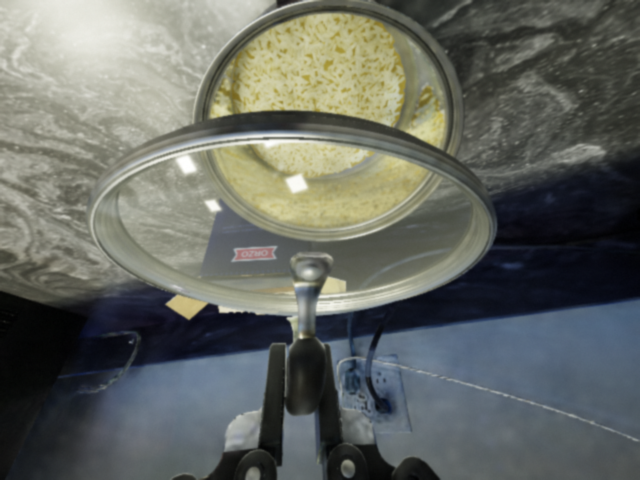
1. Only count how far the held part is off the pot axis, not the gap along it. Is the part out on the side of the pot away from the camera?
No

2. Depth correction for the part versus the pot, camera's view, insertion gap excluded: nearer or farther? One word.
farther

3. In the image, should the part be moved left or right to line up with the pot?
Right

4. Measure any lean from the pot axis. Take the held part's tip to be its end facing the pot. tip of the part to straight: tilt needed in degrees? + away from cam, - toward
+8°

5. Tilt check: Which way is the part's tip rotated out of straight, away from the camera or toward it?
The tip is rotated 8° toward the camera.

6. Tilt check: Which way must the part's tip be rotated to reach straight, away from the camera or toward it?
The tip must be rotated 8° away from the camera.
